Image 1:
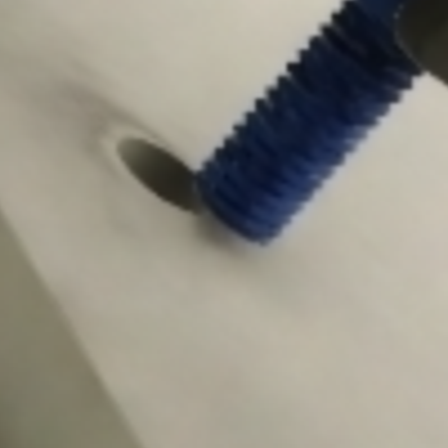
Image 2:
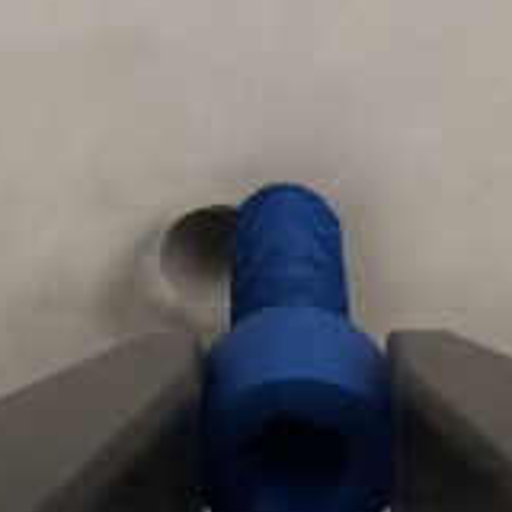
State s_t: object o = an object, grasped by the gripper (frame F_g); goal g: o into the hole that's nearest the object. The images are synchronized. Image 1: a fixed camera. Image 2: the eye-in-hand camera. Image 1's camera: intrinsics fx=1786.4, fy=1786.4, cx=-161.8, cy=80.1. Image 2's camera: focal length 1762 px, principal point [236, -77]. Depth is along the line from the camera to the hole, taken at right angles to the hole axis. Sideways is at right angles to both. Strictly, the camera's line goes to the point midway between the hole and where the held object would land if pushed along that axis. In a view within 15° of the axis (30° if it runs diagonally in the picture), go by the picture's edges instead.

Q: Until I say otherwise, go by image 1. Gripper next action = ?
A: Swing the object's back end 2 degrees left and 3 degrees toward the camera, pivoting on its leading end. Move the object 5.7 mm left and 1.6 mm away from the camera. Then guide it straight in.
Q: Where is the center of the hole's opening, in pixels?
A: [165, 173]
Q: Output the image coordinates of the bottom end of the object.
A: [230, 210]
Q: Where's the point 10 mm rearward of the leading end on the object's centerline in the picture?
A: [313, 116]
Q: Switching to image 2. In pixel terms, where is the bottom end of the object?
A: [285, 231]
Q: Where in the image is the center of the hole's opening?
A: [219, 258]
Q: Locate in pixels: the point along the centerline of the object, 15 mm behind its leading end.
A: [291, 345]
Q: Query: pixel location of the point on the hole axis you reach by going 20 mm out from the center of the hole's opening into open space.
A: [220, 432]
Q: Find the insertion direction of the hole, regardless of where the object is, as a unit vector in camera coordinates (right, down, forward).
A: [-0.01, -0.40, 0.92]
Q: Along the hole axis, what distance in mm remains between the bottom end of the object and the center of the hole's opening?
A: 1.5 mm
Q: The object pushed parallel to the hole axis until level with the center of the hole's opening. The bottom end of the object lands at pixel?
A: [285, 220]
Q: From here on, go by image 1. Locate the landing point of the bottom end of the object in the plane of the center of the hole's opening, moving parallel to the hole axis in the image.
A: [219, 224]
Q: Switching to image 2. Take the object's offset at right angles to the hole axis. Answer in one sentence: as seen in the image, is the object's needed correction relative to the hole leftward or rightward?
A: Its needed correction is leftward.
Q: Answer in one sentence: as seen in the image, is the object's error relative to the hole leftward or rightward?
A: Its error is rightward.
